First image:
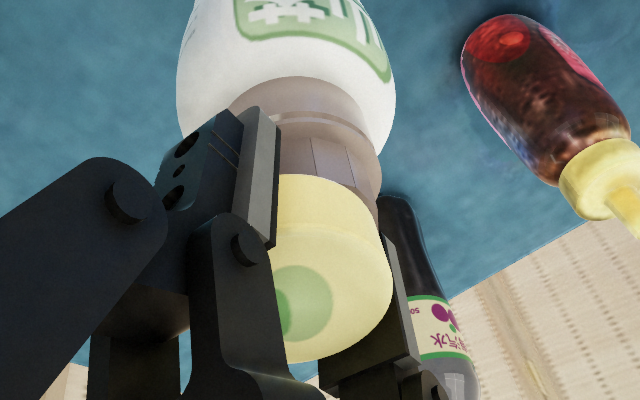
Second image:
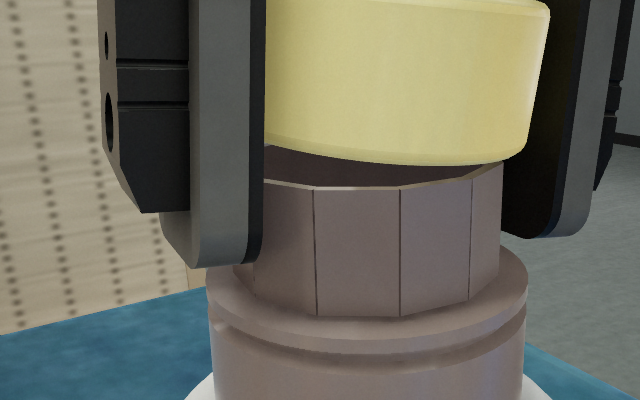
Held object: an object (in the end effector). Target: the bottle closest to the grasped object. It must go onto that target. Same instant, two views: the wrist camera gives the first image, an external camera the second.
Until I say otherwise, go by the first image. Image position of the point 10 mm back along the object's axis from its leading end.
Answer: x=291, y=276
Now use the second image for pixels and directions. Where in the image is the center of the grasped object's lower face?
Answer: x=368, y=128
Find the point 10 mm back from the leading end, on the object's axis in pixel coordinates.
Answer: x=377, y=52
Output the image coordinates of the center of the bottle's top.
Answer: x=363, y=155
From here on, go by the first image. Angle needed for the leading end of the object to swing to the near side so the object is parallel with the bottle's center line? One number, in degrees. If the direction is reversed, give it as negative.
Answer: 7
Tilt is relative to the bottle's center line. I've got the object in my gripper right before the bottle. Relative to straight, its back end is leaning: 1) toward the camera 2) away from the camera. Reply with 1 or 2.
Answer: 1
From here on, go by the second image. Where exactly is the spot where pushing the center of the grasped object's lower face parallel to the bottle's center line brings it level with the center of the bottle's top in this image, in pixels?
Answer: x=368, y=148
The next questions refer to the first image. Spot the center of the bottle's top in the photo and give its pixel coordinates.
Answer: x=306, y=233
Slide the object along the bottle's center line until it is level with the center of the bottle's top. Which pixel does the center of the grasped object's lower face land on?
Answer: x=286, y=235
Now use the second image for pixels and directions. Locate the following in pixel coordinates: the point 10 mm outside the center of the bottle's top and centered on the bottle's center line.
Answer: x=362, y=76
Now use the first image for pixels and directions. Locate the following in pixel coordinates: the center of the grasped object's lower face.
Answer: x=287, y=244
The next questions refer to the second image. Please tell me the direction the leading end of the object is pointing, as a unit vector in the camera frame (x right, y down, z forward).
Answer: [-0.09, 0.95, 0.30]
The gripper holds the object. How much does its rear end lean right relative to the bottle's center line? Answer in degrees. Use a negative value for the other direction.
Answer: 7
